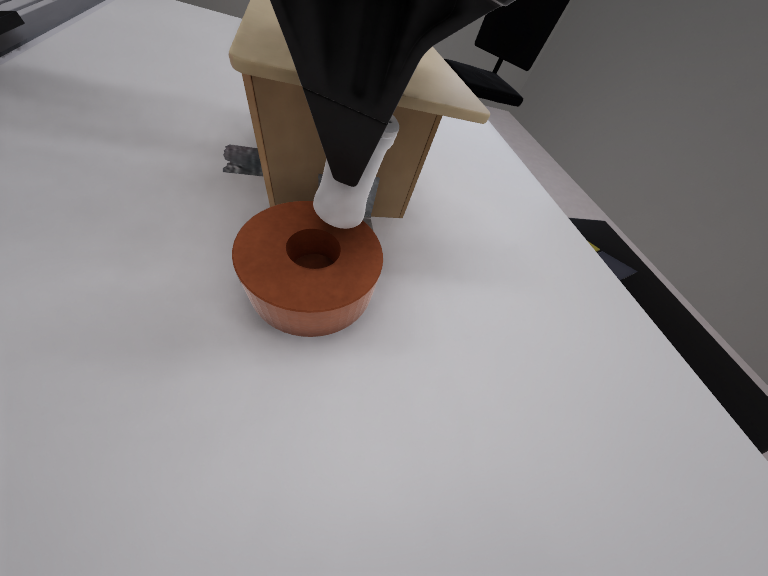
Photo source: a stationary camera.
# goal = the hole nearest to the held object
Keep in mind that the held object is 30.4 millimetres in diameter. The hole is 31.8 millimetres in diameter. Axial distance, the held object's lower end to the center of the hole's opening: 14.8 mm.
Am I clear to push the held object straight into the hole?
Not yet. Swing the held object's top 9 degrees left, pivoting on its leading end. Move the held object 13.6 mm left and 17.6 mm towards the camera. Then guide it straight in.
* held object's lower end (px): [338, 211]
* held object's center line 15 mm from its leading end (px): [344, 190]
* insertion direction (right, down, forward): [-0.23, 0.52, 0.82]
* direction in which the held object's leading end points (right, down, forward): [-0.38, 0.51, 0.77]
